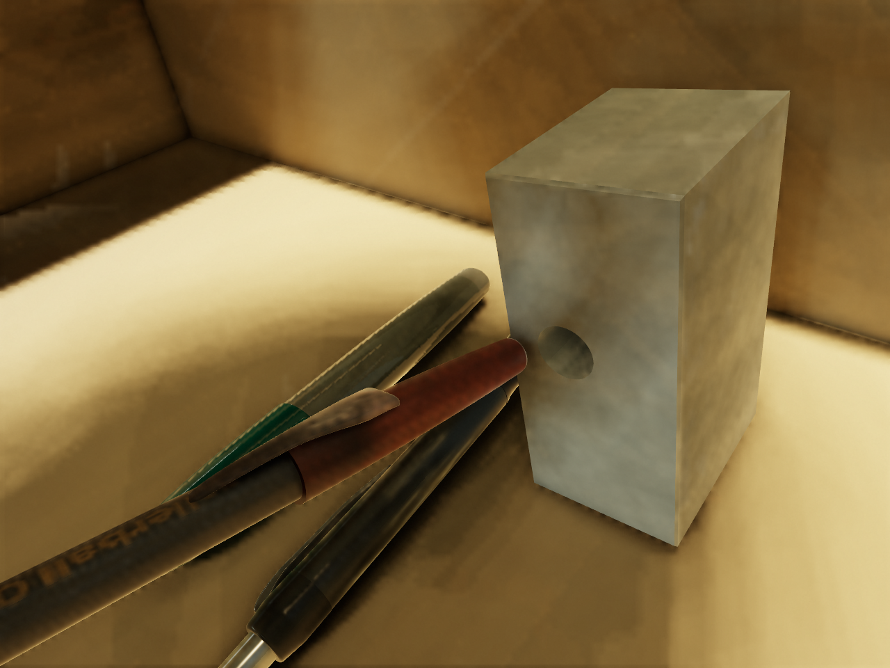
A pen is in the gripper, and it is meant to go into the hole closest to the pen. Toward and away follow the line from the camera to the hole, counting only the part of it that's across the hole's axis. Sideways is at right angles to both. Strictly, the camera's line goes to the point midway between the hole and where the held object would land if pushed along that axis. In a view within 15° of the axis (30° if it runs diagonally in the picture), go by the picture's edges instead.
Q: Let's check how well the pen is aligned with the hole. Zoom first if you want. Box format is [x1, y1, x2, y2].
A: [420, 240, 650, 470]
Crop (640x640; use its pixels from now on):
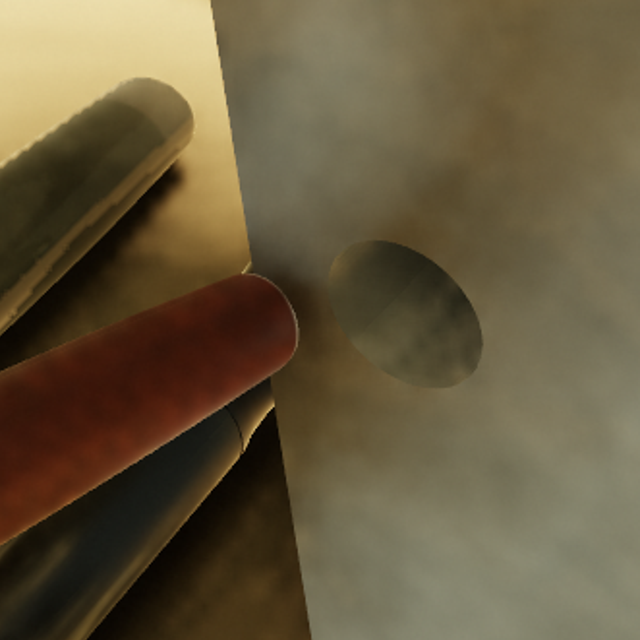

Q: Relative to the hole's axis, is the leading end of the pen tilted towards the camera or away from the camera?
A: Away

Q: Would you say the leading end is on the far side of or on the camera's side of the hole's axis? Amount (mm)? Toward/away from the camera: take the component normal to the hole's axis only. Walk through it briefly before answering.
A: Leading end at (262,318), hole at (403,315)
Gap along the axis ≈ 3.9 mm
Pushed straight in, it lands at (291,290)
Its miss has a component of 59.9 px away from the camera
Scale that way ≈ 8.64 px/mm
Offset = 59.9 / 8.64 = 6.9 mm
So: Far side, 6.9 mm

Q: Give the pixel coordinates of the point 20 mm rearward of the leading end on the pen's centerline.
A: (74,417)

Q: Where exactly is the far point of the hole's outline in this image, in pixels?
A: (362,354)

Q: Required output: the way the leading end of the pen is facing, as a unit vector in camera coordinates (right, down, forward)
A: [0.71, -0.32, 0.63]

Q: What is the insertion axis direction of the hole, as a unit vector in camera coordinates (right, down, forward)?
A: [0.63, -0.53, 0.57]

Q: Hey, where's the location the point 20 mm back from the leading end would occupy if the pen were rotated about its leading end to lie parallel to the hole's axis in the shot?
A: (99,478)
